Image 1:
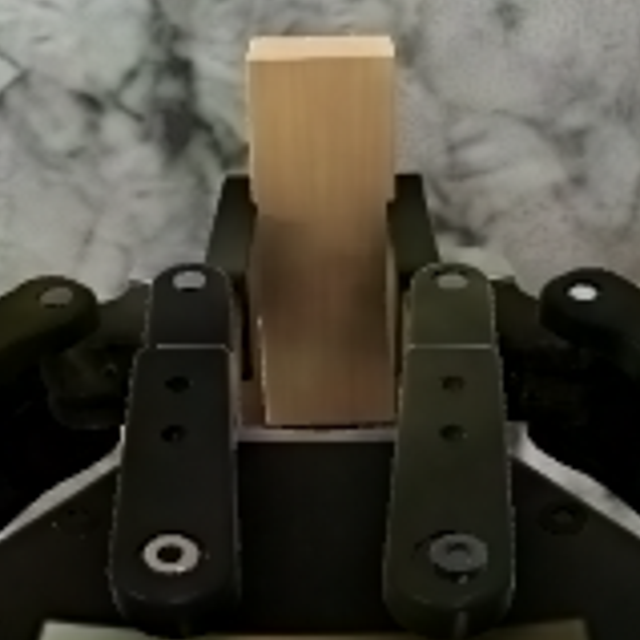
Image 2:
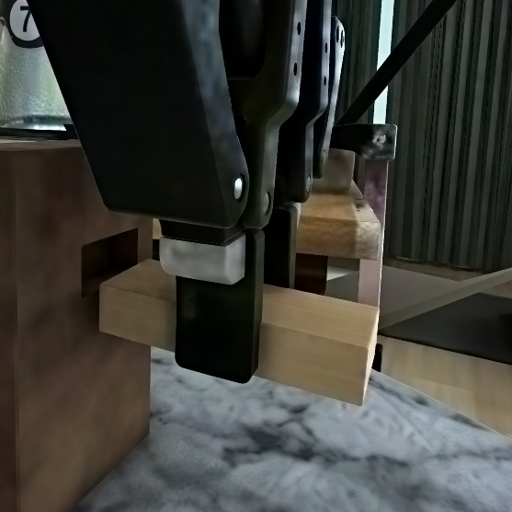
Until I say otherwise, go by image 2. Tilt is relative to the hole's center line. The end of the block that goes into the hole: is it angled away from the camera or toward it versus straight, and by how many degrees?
Toward the camera, 4°
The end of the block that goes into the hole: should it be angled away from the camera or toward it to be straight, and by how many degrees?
Away from the camera, 4°
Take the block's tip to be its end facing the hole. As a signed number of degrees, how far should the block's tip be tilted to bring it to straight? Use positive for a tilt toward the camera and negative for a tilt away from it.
-4°
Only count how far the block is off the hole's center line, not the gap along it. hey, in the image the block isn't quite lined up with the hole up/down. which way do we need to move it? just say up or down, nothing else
up
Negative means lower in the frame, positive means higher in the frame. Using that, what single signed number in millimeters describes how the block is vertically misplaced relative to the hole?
-9 mm
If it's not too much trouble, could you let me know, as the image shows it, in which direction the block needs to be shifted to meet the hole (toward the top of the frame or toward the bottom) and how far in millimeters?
Toward the top of the frame, 9 mm
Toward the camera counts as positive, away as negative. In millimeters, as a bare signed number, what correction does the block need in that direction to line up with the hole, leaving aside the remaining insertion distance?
3
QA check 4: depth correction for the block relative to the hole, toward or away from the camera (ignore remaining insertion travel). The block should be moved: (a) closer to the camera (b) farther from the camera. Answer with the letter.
a
